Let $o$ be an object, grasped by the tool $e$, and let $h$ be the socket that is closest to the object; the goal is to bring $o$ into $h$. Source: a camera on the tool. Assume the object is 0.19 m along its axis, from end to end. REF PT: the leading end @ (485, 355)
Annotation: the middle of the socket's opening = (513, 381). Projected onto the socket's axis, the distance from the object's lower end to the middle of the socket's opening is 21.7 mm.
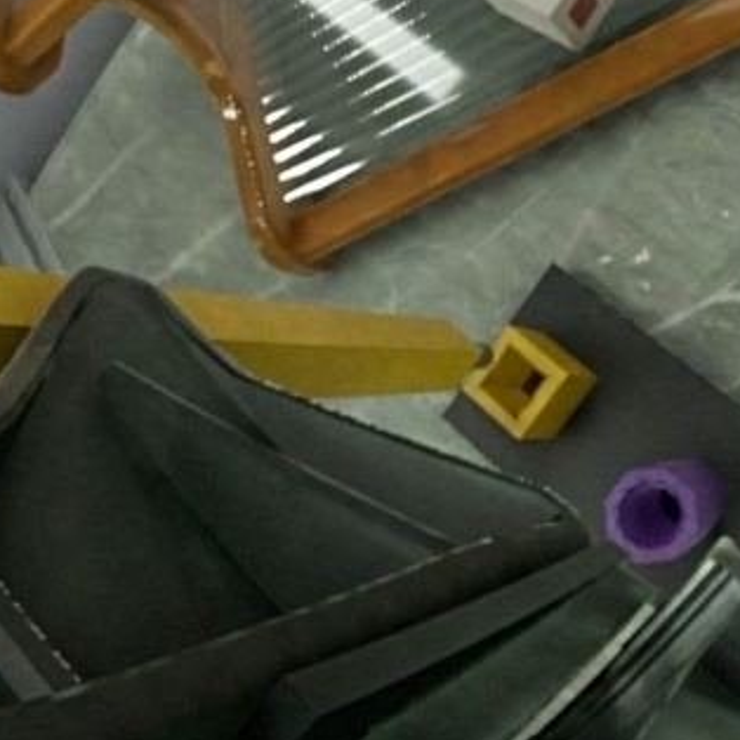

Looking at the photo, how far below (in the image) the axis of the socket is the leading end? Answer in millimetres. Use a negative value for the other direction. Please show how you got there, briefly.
Leading end at (485, 355), socket at (513, 381)
Gap along the axis ≈ 21.7 mm
Pushed straight in, it lands at (515, 360)
Its miss has a component of 21.1 px toward the top of the picture
Scale that way ≈ 3.18 px/mm
Offset = 21.1 / 3.18 = 6.6 mm
=> -6.6
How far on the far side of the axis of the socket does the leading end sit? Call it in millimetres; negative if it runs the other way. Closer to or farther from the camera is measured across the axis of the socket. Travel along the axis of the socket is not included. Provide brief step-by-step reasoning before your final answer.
Leading end at (485, 355), socket at (513, 381)
Gap along the axis ≈ 21.7 mm
Pushed straight in, it lands at (515, 360)
Its miss has a component of 1.2 px further from the camera
Scale that way ≈ 2.92 px/mm
Offset = 1.2 / 2.92 = 0.4 mm
=> +0.4
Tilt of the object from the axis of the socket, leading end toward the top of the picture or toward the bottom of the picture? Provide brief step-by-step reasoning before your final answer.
Leading end at (485, 355)
50 mm back along its center line: (396, 354)
If it were straight, that would be at (396, 340)
The difference has a component of 13.5 px toward the bottom of the picture
At about 4.18 px/mm, that's 13.5 / 4.18 = 3.2 mm
Its rear end leans asin(3.2 / 50) = 4° that way, so its leading end points toward the top of the picture
=> Up
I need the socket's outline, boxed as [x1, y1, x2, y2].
[479, 344, 548, 419]
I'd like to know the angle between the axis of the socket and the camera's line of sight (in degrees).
24
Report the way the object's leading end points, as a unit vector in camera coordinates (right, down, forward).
[0.49, 0.14, 0.86]
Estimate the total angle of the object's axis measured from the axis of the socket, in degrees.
4
